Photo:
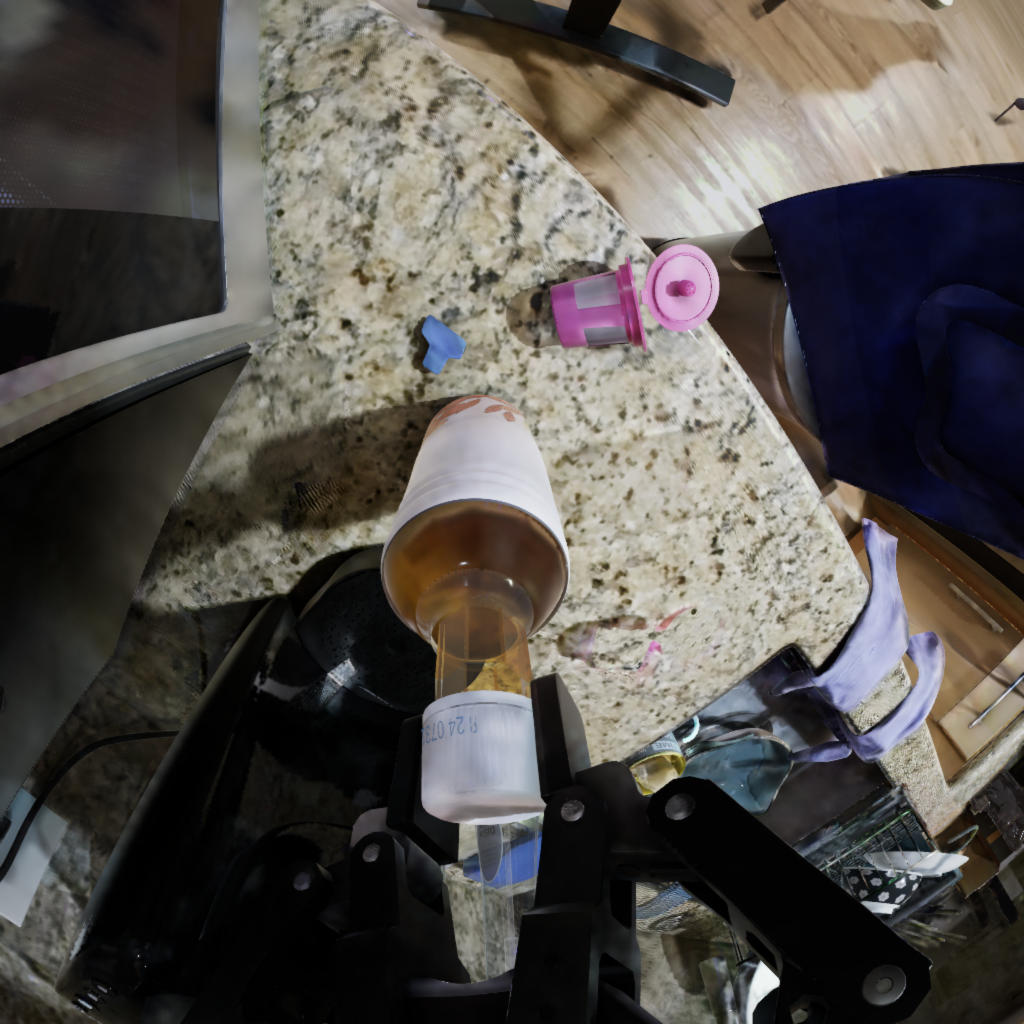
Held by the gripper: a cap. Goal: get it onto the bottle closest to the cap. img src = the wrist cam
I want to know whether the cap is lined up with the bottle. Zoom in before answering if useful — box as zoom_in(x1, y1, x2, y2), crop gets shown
zoom_in(340, 610, 610, 880)
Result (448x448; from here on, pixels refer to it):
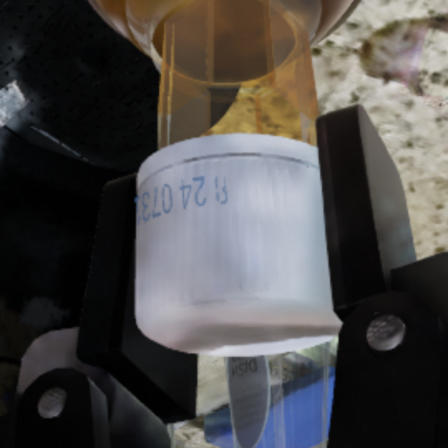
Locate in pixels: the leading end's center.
(238, 180)
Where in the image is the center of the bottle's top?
(237, 139)
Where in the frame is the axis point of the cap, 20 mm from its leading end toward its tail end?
(244, 303)
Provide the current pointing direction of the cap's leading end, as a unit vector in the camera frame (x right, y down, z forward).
[-0.07, -0.65, 0.75]
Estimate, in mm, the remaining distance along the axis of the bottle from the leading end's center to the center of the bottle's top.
4.1 mm
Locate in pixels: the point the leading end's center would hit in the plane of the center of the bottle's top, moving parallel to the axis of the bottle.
(237, 161)
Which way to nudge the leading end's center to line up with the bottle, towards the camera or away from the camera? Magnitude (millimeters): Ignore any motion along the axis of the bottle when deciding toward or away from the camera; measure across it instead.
towards, 4.9 mm
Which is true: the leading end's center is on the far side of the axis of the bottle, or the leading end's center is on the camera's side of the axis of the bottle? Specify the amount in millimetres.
far side, 4.9 mm
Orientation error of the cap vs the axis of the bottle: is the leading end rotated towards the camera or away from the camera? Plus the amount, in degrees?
towards, 15°
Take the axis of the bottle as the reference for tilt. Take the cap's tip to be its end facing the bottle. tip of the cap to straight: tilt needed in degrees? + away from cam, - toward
+15°
